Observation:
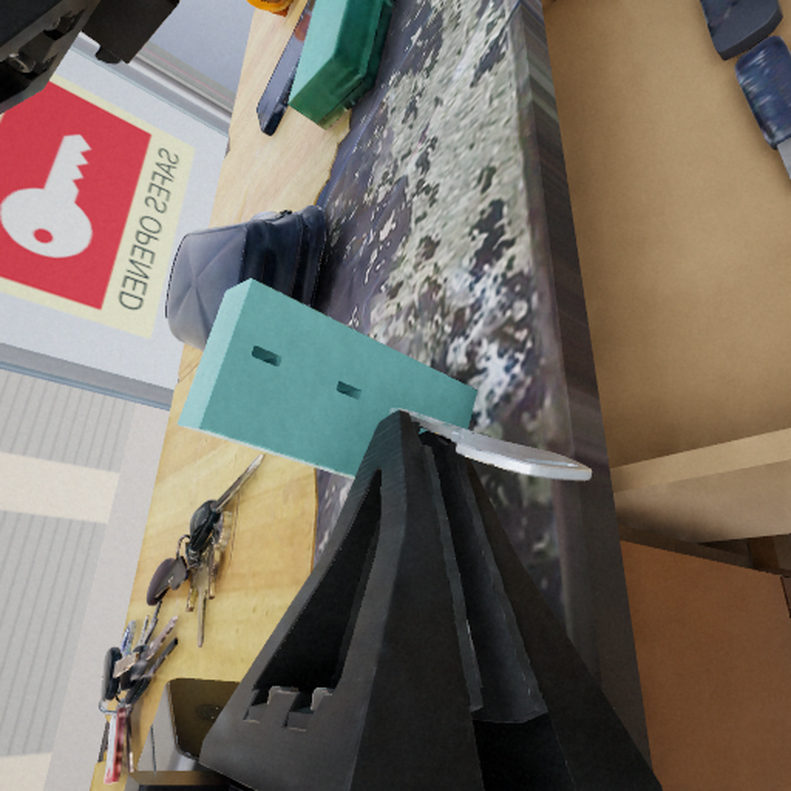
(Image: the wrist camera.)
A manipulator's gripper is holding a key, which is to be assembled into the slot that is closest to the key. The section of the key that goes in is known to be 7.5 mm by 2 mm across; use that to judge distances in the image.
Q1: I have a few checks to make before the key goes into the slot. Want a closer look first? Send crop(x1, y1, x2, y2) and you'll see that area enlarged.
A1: crop(310, 290, 540, 520)
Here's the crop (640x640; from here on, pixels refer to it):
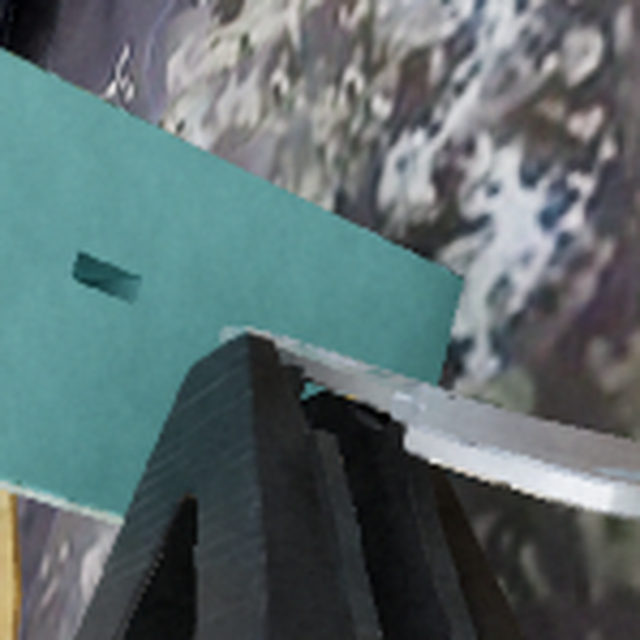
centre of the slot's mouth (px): (107, 278)
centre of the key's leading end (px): (230, 332)
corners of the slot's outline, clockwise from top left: (78, 250), (142, 277), (134, 305), (70, 278)
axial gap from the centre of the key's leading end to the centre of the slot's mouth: 24.4 mm
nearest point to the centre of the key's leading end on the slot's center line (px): (234, 274)
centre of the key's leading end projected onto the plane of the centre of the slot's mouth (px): (103, 329)
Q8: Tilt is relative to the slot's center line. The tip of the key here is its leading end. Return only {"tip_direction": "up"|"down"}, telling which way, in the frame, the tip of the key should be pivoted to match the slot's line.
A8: {"tip_direction": "down"}
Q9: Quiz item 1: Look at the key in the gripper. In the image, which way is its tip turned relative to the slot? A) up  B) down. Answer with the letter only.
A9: A
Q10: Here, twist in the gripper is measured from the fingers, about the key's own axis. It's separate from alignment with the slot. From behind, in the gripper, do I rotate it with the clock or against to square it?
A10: with
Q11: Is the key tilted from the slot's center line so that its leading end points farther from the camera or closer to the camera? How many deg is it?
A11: farther, 6 degrees
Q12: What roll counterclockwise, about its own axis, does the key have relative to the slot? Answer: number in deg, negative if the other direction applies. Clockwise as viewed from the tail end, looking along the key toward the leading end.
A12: 12
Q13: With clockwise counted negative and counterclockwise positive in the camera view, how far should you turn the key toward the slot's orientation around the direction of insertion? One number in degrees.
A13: -12°
